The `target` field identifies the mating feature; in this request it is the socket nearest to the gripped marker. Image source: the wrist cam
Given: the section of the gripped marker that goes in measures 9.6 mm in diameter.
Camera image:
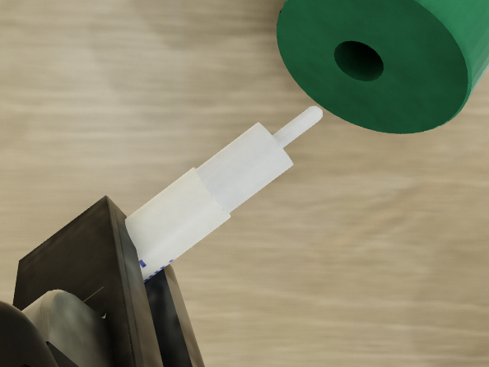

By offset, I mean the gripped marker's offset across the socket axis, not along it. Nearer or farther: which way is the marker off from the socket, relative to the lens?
Nearer

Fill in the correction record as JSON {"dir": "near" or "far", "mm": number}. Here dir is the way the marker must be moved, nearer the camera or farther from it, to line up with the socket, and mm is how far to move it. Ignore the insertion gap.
{"dir": "far", "mm": 4}

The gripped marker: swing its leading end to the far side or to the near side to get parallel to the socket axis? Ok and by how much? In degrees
far side, 25.2°

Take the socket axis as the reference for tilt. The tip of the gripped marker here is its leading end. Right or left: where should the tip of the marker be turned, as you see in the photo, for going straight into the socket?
left

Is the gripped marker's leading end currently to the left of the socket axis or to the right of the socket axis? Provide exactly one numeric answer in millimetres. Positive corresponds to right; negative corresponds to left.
1
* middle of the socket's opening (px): (357, 61)
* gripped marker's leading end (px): (320, 108)
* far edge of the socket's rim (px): (346, 74)
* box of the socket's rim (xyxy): [334, 40, 383, 81]
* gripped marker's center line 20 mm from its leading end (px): (233, 175)
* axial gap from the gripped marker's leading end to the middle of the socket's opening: 19 mm
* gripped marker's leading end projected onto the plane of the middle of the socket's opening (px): (369, 51)
